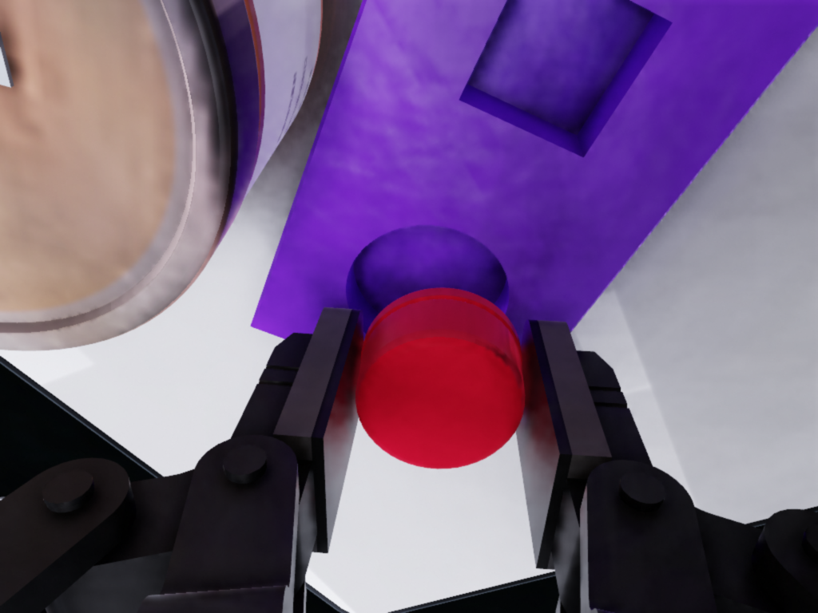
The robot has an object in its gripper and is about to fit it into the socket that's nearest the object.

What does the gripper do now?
Tilt the object's back end 8° away from the viewer, pivoting on its leading end. Move the object 4 mm to the left and 5 mm toward the viewer. Then push it straight in.
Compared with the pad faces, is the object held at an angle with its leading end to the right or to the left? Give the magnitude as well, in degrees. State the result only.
0°
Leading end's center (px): [440, 358]
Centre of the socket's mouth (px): [426, 297]
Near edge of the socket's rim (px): [432, 225]
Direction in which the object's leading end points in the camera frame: [0.07, -0.49, 0.87]
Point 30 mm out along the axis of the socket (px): [413, 409]
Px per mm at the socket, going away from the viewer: 4.0
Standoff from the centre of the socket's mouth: 12 mm
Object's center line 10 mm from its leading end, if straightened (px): [437, 396]
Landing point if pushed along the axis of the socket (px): [443, 319]
